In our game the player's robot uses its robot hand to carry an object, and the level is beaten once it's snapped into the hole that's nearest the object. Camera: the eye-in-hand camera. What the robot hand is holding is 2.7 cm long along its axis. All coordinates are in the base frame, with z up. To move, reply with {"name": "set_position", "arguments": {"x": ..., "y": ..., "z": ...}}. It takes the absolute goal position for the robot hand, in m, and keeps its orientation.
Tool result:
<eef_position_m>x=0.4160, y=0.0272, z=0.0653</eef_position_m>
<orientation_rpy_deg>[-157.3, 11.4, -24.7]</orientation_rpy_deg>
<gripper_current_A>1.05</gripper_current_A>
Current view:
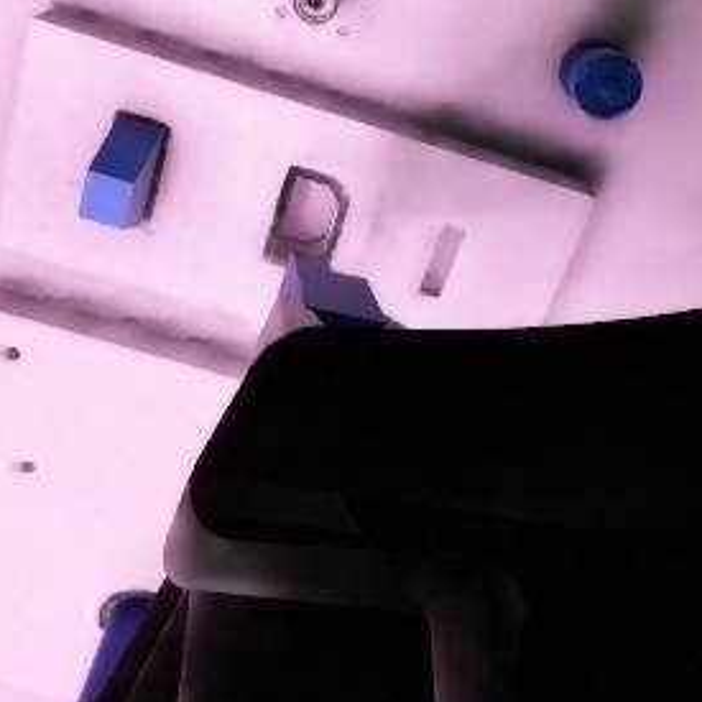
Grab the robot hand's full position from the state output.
x=0.4160, y=0.0272, z=0.0653
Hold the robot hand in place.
{"name": "set_position", "arguments": {"x": 0.4160, "y": 0.0272, "z": 0.0653}}
